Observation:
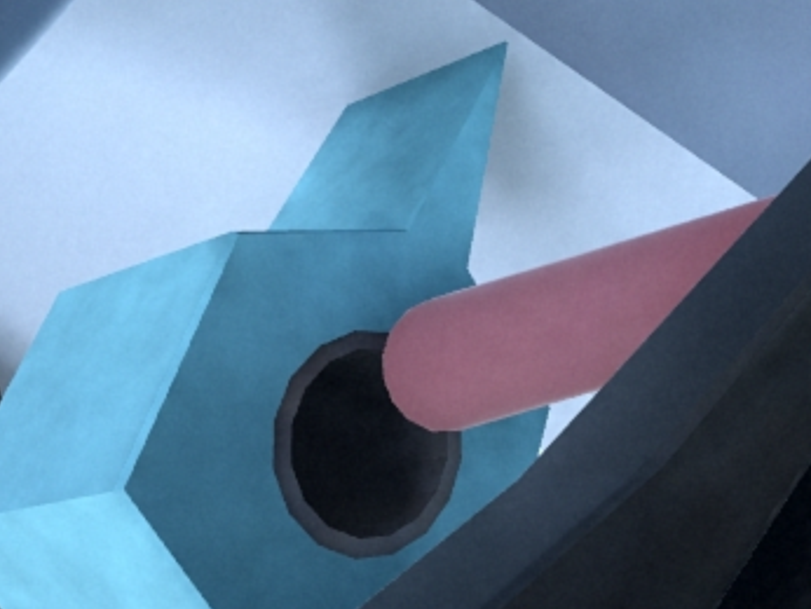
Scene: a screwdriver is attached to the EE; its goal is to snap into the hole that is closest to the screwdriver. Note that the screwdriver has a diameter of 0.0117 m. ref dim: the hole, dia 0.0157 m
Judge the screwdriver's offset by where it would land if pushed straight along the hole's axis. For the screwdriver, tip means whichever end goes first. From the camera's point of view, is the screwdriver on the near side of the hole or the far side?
The far side.
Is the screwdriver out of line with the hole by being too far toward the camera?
No
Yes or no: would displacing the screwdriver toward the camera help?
Yes
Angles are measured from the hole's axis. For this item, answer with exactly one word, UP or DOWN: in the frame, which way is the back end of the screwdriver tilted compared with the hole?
UP
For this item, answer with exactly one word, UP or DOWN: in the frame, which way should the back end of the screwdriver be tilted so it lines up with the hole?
DOWN
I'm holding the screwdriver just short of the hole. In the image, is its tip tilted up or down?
Down
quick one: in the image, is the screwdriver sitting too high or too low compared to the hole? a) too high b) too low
a
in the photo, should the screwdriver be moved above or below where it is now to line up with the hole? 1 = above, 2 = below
2
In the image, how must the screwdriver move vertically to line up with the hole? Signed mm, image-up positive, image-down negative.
-5 mm
